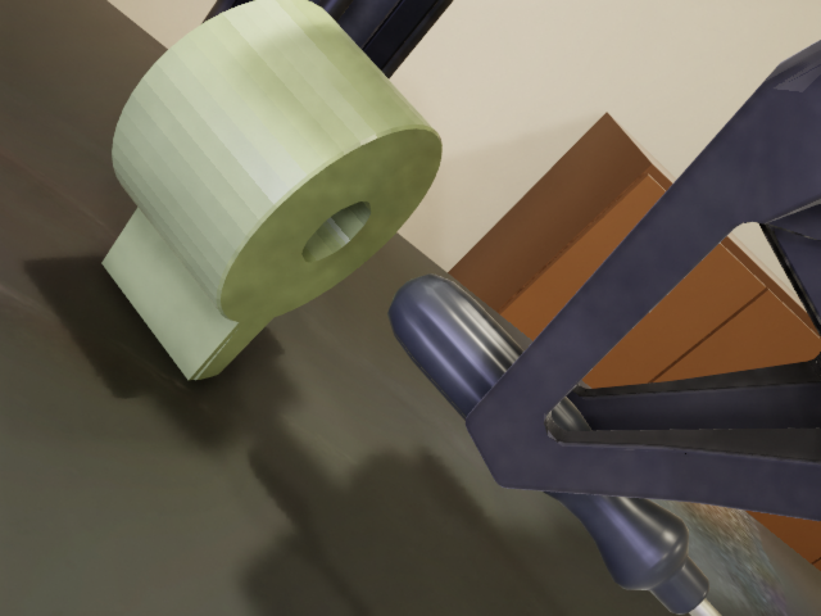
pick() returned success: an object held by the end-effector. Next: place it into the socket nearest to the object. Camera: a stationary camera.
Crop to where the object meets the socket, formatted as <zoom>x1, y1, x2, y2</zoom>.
<zoom>240, 140, 560, 460</zoom>
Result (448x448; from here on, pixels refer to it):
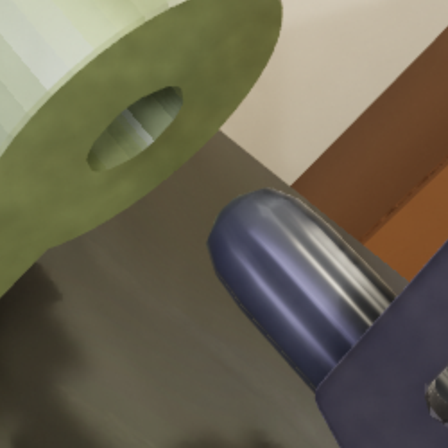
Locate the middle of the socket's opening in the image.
(136, 129)
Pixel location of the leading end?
(228, 206)
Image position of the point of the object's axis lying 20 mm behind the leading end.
(323, 309)
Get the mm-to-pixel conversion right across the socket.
6.6
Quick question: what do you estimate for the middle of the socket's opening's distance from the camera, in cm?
15.7 cm
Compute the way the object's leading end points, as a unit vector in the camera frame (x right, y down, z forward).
[-0.67, -0.73, 0.13]
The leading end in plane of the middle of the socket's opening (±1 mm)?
no
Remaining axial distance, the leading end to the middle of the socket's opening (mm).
19.6 mm
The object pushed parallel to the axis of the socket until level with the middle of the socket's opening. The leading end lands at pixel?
(145, 108)
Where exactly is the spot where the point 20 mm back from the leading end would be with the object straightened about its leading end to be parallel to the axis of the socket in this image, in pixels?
(318, 312)
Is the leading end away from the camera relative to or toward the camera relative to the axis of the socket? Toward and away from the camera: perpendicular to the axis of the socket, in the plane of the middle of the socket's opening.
toward
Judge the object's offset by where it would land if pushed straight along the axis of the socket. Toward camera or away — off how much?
4.3 mm toward the camera.
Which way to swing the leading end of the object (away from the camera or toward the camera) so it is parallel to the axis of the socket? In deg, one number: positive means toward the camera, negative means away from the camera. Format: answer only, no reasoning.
-4
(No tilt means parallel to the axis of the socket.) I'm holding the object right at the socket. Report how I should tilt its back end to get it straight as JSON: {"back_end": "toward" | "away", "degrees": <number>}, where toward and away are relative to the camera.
{"back_end": "toward", "degrees": 4}
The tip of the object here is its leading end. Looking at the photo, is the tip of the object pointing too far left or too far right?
It's pointing too far left.
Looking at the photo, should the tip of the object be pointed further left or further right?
It should be pointed further right.
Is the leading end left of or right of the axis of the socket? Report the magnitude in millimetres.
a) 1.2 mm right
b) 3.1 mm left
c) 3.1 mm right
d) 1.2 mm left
c
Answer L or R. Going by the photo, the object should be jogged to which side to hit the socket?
L
